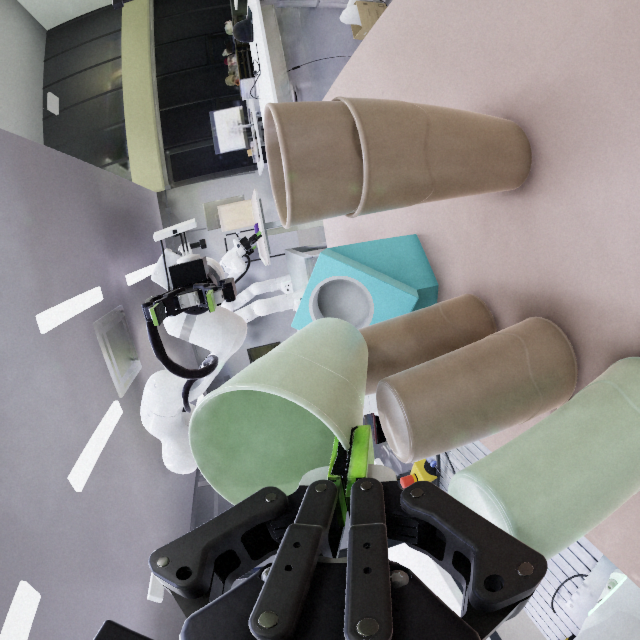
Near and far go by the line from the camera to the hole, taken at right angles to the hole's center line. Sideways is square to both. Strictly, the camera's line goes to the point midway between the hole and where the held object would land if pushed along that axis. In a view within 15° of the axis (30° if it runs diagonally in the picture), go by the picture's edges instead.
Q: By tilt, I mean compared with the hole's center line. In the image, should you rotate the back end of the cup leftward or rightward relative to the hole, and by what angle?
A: Rightward, 2°

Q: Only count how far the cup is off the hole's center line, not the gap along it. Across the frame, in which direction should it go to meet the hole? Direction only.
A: left

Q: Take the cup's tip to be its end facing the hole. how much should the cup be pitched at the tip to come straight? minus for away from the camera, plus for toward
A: +3°

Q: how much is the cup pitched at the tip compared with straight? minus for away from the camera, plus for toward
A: -3°

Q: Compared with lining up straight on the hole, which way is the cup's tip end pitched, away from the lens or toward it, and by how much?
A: Away from the lens, 3°
